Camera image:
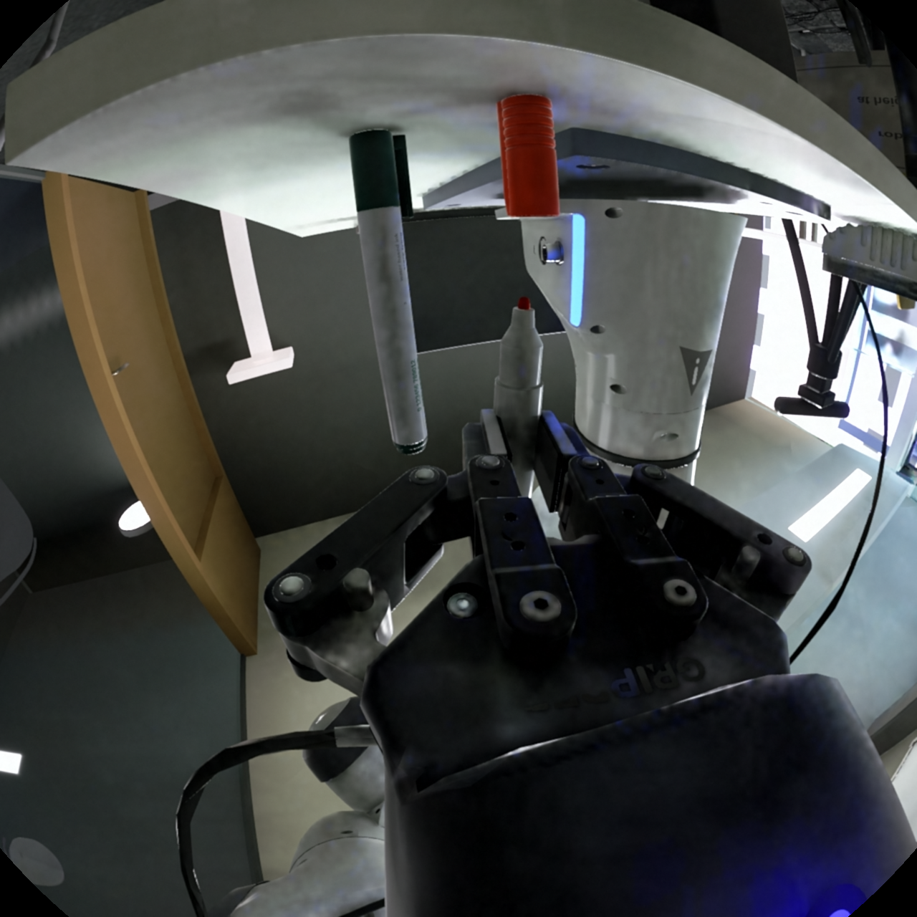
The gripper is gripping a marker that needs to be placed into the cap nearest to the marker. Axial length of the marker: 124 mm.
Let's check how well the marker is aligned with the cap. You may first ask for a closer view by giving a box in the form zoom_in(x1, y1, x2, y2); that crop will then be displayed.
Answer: zoom_in(400, 160, 650, 410)
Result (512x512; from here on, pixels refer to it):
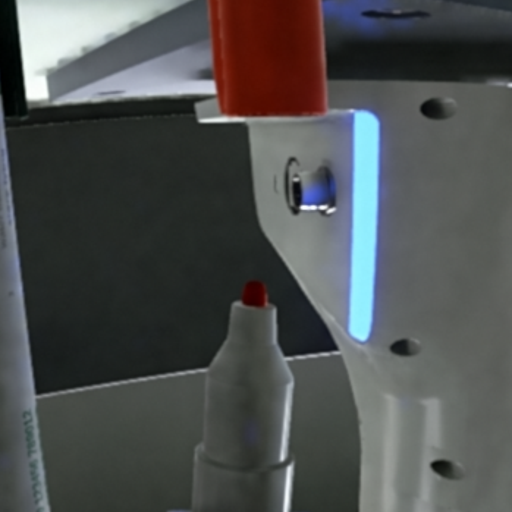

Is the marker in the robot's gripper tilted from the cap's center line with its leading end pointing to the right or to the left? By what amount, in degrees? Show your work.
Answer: Leading end at (255, 280)
30 mm back along its center line: (244, 452)
If it were straight, that would be at (262, 453)
The difference has a component of 17.7 px to the left
At about 5.78 px/mm, that's 17.7 / 5.78 = 3.1 mm
Its back end leans asin(3.1 / 30) = 6° that way, so its leading end points to the right
=> 6° right
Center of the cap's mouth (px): (276, 114)
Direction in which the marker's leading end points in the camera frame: [0.00, -0.84, -0.54]
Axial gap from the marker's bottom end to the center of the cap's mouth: 27.2 mm
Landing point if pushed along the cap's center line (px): (244, 114)
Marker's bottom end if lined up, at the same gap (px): (285, 271)
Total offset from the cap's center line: 10.5 mm
